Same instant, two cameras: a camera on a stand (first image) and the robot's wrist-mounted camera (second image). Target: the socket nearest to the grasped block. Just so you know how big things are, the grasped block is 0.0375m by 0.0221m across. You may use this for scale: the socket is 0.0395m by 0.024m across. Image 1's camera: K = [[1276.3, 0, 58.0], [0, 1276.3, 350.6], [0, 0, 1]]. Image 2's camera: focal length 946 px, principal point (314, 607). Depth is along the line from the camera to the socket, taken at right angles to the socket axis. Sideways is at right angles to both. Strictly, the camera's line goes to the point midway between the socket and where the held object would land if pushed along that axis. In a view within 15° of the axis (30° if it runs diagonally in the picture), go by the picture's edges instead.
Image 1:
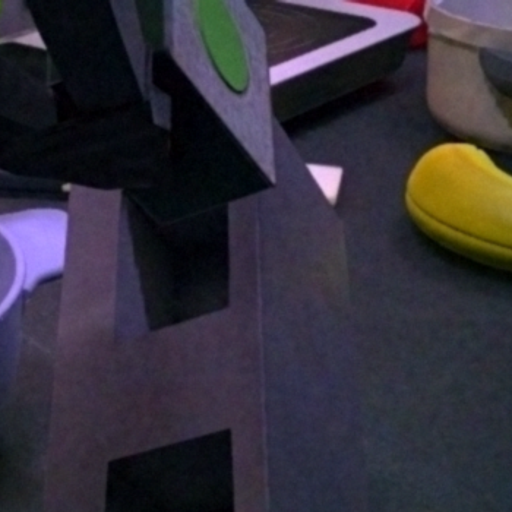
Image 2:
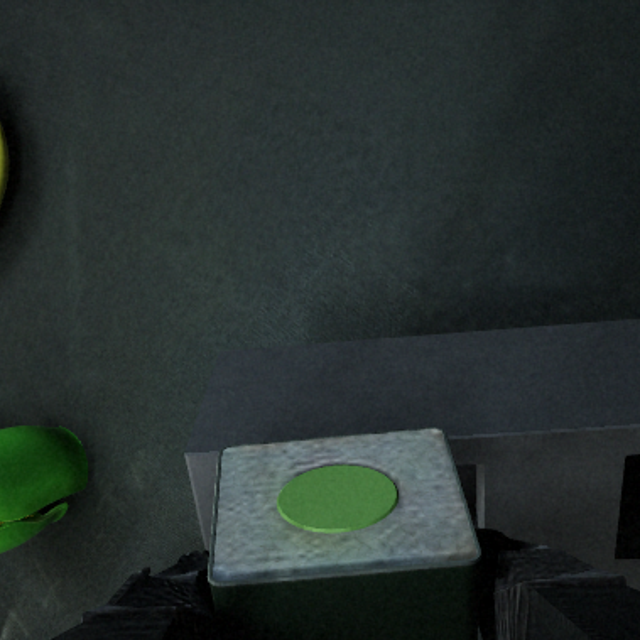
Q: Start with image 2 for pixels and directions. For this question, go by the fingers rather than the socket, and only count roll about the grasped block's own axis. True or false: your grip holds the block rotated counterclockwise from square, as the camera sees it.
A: True

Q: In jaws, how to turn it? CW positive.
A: +3.1°

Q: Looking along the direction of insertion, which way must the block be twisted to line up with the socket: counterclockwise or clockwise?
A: counterclockwise

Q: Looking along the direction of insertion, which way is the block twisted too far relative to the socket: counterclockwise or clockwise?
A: clockwise

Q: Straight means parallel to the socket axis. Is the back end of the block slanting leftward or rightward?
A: It slants rightward.

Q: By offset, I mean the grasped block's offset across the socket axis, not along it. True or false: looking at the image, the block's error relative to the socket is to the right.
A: False

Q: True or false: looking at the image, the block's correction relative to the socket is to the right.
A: True

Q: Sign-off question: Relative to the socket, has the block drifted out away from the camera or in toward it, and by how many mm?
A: In toward the camera, 17.1 mm

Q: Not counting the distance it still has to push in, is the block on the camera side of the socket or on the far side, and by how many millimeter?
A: On the camera side, 17.1 mm.
